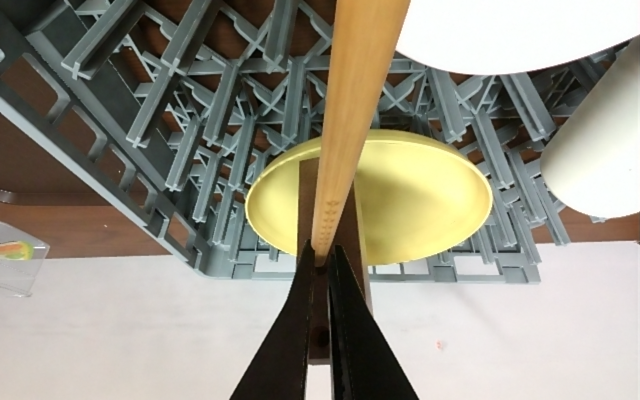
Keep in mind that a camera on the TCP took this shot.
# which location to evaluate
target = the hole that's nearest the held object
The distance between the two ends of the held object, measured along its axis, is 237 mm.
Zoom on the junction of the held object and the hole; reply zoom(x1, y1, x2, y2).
zoom(280, 210, 380, 310)
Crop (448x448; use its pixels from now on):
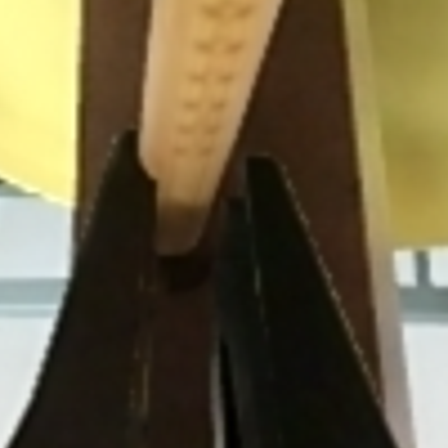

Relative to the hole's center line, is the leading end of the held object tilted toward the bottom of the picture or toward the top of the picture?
Up

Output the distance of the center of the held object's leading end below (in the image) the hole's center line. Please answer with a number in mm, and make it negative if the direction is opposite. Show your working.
Leading end at (166, 223), hole at (176, 255)
Gap along the axis ≈ 17.6 mm
Pushed straight in, it lands at (207, 279)
Its miss has a component of 26.9 px toward the bottom of the picture
Scale that way ≈ 8.26 px/mm
Offset = 26.9 / 8.26 = 3.3 mm
Final answer: 3.3

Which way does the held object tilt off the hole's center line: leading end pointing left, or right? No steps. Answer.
Left

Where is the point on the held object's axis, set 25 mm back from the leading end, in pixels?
(181, 158)

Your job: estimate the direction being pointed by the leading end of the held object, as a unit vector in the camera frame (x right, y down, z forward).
[-0.06, 0.42, 0.91]

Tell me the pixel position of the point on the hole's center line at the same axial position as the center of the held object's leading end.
(133, 198)

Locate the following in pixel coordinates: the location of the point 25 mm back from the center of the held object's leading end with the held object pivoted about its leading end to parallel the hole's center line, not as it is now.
(91, 120)
